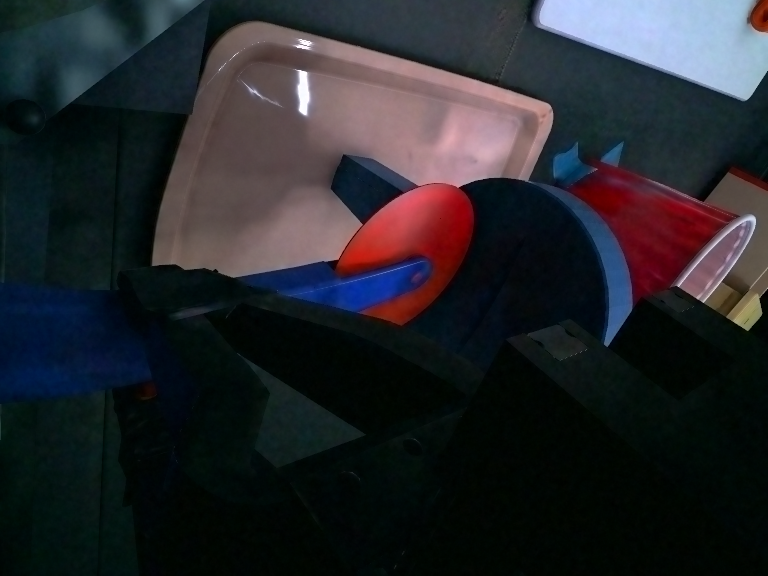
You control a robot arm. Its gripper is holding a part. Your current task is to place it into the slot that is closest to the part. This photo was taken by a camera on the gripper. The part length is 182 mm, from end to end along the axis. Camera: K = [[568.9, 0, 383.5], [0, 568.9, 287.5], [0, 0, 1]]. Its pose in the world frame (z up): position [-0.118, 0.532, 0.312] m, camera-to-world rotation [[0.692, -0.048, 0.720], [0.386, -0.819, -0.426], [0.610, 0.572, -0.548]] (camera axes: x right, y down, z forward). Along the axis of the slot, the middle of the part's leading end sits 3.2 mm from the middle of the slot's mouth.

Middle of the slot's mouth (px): x=487, y=300
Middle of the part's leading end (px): x=464, y=255
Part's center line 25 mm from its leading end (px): x=415, y=263
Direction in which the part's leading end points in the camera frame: [0.75, -0.14, 0.65]
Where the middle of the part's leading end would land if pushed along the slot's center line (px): x=469, y=255
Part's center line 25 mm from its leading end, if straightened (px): x=419, y=255
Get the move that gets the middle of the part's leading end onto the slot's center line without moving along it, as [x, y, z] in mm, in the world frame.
[0.0, -9.3, 15.3]
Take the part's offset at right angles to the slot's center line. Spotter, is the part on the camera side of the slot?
No
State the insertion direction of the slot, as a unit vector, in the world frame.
[1.00, 0.00, 0.00]
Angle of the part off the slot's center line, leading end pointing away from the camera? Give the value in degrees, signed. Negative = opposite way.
-5
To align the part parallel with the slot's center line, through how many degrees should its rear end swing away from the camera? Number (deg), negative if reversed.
-5
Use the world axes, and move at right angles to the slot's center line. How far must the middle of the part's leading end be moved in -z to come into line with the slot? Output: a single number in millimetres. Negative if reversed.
-15
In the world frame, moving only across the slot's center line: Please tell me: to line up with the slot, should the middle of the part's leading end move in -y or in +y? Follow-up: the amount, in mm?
9 mm -y
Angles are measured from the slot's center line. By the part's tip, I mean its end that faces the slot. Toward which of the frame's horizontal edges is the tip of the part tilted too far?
Toward the top edge
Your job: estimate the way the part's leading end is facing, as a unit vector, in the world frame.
[0.99, 0.13, 0.02]
